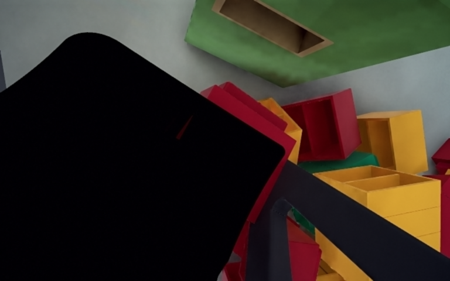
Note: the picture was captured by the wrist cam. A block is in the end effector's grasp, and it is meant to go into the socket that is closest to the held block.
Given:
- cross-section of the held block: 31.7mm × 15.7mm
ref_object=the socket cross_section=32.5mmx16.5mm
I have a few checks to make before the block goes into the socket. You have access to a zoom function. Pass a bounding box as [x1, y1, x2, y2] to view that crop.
[190, 0, 420, 230]
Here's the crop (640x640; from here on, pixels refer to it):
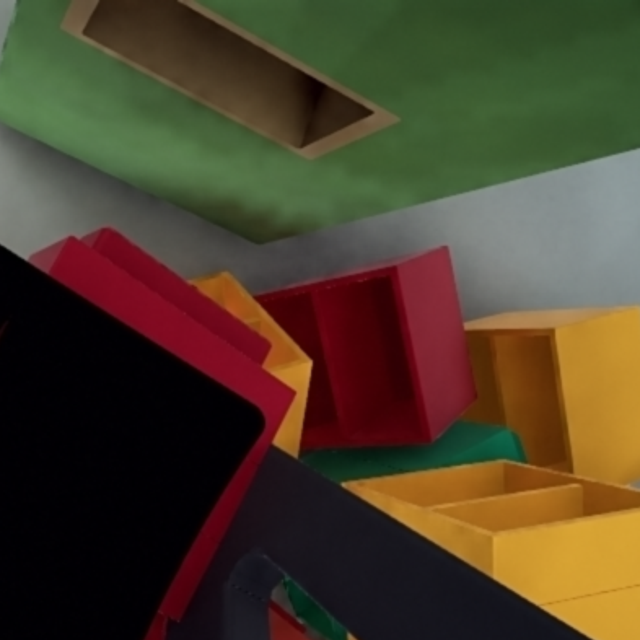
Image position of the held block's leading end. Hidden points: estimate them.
x=179, y=289
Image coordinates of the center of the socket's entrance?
x=221, y=71
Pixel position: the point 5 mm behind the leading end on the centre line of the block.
x=158, y=325
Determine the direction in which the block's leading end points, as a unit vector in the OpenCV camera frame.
[0.48, -0.87, 0.13]
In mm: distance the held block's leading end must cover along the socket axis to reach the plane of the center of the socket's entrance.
25.8 mm
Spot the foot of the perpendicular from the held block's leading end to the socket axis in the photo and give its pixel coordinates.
x=143, y=275
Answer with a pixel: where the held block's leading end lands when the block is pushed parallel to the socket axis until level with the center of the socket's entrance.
x=256, y=85
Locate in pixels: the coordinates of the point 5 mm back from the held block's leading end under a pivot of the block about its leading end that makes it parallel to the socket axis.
x=163, y=329
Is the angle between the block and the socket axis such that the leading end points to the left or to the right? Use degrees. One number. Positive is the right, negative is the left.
+8
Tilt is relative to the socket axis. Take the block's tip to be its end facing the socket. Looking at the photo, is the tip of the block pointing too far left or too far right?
It's pointing too far right.
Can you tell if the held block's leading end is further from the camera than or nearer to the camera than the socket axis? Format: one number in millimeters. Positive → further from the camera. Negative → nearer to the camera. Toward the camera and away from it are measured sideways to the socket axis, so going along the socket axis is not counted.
+0.3
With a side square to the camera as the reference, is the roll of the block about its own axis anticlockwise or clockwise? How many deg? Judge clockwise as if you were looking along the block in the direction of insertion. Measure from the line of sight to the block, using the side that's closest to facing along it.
clockwise, 21 deg
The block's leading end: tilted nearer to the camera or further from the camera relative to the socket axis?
further
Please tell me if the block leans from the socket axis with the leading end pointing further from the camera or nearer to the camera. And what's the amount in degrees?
further, 7 deg
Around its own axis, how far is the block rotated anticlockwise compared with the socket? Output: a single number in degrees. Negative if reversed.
-5
